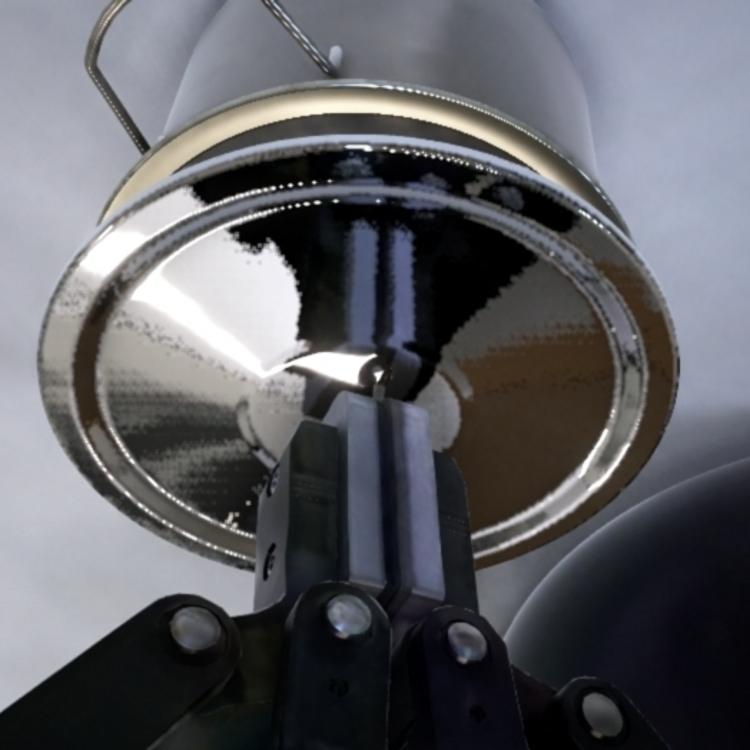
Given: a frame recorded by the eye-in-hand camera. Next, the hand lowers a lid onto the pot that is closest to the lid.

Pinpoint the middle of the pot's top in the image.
[361, 345]
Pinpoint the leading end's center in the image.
[357, 404]
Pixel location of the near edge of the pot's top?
[387, 82]
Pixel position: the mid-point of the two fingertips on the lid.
[359, 436]
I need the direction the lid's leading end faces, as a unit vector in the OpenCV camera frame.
[0.01, -0.77, 0.64]
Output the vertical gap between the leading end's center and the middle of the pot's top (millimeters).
19.7 mm
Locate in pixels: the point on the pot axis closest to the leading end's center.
[353, 424]
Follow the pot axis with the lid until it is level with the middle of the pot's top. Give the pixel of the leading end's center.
[365, 325]
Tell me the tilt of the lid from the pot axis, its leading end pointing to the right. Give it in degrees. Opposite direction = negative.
-4
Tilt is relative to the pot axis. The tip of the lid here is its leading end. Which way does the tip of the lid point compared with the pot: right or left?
Left
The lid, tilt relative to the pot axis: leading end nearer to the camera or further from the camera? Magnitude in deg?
Nearer, 3 degrees
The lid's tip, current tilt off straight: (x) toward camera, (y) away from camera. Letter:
x
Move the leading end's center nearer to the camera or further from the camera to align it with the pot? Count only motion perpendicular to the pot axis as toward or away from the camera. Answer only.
Further
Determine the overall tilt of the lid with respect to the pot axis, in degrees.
5 degrees
